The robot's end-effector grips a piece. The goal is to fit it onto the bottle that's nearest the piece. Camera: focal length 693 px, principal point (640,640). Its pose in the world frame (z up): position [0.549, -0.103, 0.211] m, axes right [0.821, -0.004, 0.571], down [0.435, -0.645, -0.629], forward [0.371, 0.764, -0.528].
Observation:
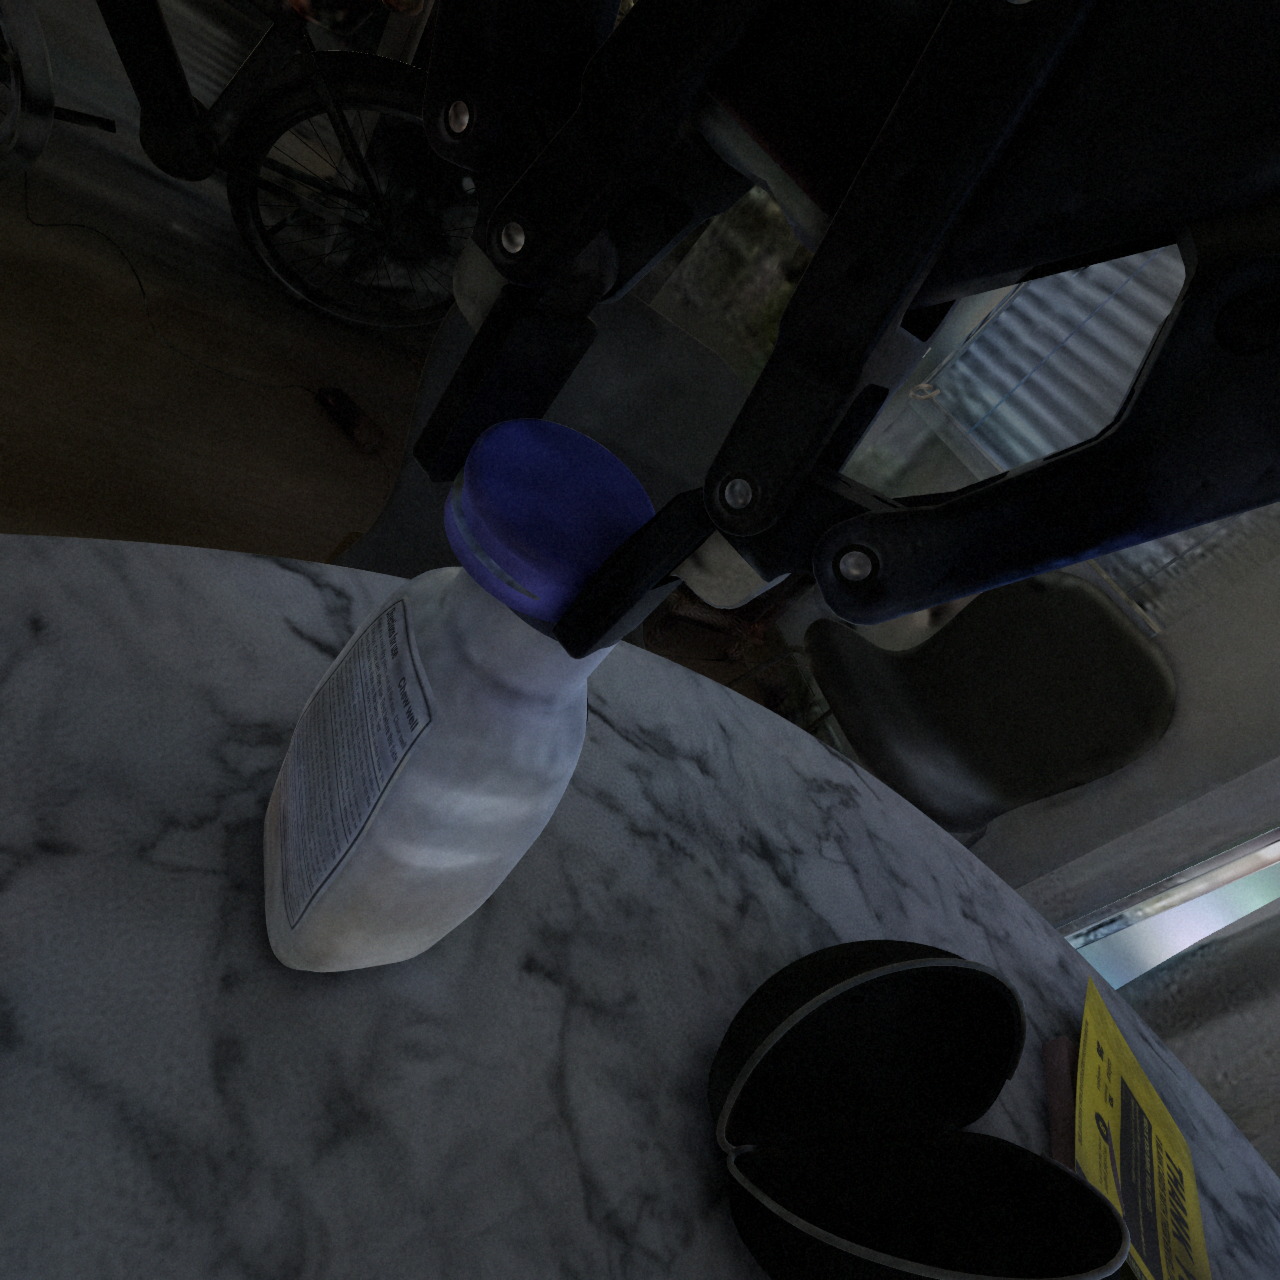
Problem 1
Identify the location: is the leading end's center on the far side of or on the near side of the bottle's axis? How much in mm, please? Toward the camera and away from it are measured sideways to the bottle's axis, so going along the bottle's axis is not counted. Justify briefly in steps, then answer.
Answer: Leading end at (540,541), bottle at (557,581)
Gap along the axis ≈ 4.5 mm
Pushed straight on, it lands at (529,557)
Its miss has a component of 2.8 px to the far side
Scale that way ≈ 2.64 px/mm
Offset = 2.8 / 2.64 = 1.1 mm
Answer: 1.1 mm to the far side

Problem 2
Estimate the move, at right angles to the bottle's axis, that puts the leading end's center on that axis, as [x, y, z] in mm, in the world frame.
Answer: [6.9, -2.8, 0.0]

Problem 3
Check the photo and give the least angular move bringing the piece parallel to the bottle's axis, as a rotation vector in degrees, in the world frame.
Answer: [-10, 3, 0]

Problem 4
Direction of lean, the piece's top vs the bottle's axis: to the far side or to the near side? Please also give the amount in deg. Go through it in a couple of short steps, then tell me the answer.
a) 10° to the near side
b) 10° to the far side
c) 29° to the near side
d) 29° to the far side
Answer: Leading end at (540,541)
10 mm back along its center line: (562,508)
If it were straight, that would be at (565,505)
The difference has a component of 4.3 px to the near side
At about 2.42 px/mm, that's 4.3 / 2.42 = 1.8 mm
Its top leans asin(1.8 / 10) = 10° that way, so its leading end points to the far side
Answer: a

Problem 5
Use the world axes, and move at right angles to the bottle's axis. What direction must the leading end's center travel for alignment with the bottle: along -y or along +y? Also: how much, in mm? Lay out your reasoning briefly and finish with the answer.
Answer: Move right ≈ 7.4 mm, along [0.97, -0.25, 0.00]
Move to the far side ≈ -1.1 mm, along [0.25, 0.97, 0.00]
y: 7.4 × -0.25 + -1.1 × 0.97 = -2.9 mm
Answer: 2.9 mm -y

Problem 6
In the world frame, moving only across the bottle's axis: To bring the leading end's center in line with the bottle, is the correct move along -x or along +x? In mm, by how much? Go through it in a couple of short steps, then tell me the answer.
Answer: Move right ≈ 7.4 mm, along [0.97, -0.25, 0.00]
Move to the far side ≈ -1.1 mm, along [0.25, 0.97, 0.00]
x: 7.4 × 0.97 + -1.1 × 0.25 = 6.9 mm
Answer: 6.9 mm +x

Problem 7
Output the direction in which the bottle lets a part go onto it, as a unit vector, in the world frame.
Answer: [0.00, 0.00, -1.00]
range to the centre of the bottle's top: 14.2 cm
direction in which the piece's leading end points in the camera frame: [-0.51, 0.54, 0.67]
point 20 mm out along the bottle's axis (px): (611,509)
